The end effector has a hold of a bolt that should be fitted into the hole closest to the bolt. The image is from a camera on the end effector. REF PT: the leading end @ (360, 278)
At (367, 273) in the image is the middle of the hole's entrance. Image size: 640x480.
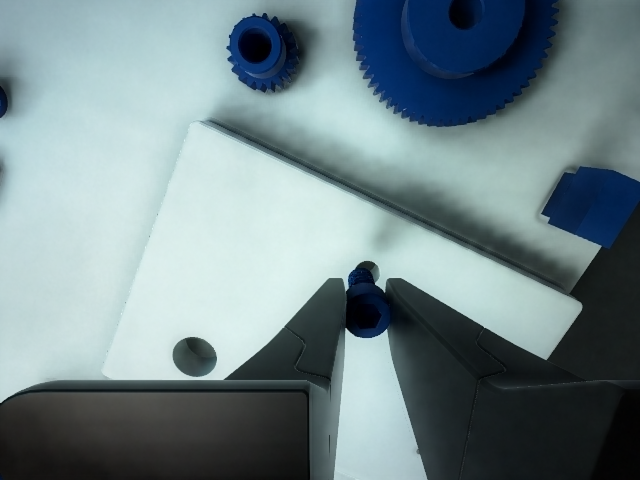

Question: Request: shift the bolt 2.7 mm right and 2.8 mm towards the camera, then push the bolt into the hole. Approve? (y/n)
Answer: No. That move goes the wrong way. Shift the bolt 2.7 mm right and 2.8 mm away from the camera. Then push it straight in.
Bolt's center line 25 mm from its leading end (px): (365, 310)
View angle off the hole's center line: 20 degrees
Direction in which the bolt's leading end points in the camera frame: [0.04, -0.24, 0.97]
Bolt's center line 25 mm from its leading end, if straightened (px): (366, 312)
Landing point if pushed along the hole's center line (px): (358, 267)
